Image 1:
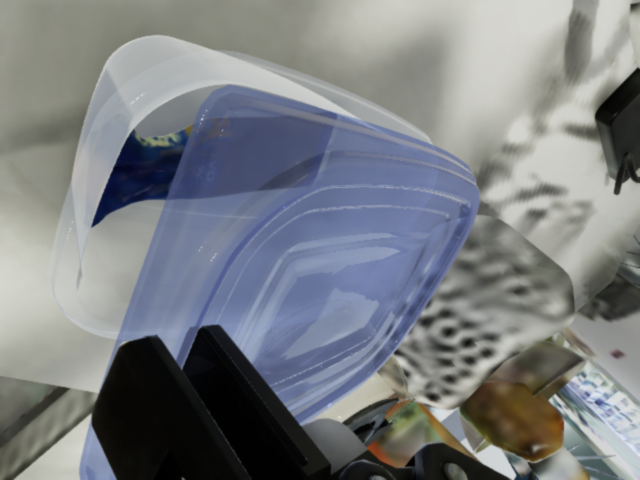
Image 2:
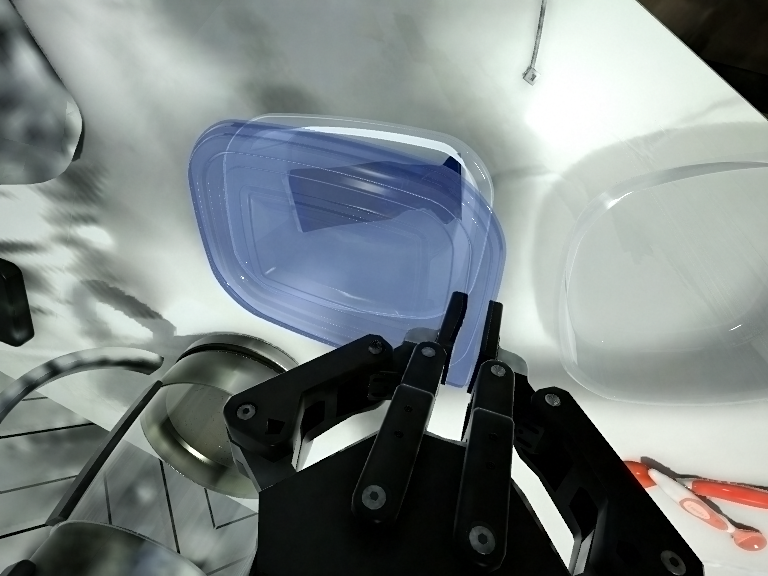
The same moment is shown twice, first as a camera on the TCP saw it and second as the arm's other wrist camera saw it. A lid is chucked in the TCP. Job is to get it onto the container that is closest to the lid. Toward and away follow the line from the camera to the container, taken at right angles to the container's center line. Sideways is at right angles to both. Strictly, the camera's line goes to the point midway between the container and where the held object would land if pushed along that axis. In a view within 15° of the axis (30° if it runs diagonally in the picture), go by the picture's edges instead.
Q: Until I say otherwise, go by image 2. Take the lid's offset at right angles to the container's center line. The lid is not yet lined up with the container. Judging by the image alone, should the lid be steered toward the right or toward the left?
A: Toward the left
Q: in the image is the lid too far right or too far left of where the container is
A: too far right
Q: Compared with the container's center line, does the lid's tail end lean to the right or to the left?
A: Left
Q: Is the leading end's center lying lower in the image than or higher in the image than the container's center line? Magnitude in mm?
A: 0 mm
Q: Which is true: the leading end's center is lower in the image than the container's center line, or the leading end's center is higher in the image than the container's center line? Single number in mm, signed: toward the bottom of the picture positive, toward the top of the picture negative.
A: 0
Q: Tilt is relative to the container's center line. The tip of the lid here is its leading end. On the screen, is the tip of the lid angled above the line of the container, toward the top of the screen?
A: Yes
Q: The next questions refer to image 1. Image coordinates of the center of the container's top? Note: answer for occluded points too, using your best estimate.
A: (286, 235)
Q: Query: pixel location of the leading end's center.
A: (336, 305)
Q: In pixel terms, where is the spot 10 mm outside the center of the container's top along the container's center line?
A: (298, 252)
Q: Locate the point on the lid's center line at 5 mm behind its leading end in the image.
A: (346, 314)
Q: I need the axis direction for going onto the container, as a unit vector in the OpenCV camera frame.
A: [-0.51, -0.64, 0.57]
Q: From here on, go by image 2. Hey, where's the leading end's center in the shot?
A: (332, 257)
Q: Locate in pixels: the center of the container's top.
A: (349, 228)
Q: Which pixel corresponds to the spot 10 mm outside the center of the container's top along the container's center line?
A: (345, 234)
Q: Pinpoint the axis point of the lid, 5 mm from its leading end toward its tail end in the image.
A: (327, 262)
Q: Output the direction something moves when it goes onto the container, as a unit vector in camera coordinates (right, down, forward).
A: [0.19, -0.50, 0.85]
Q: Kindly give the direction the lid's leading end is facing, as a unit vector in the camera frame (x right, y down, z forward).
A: [0.38, -0.57, 0.73]
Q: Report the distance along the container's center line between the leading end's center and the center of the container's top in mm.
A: 38 mm
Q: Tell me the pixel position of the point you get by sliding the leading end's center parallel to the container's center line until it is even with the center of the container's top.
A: (351, 228)
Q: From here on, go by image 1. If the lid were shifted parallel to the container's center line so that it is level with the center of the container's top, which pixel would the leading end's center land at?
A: (284, 235)
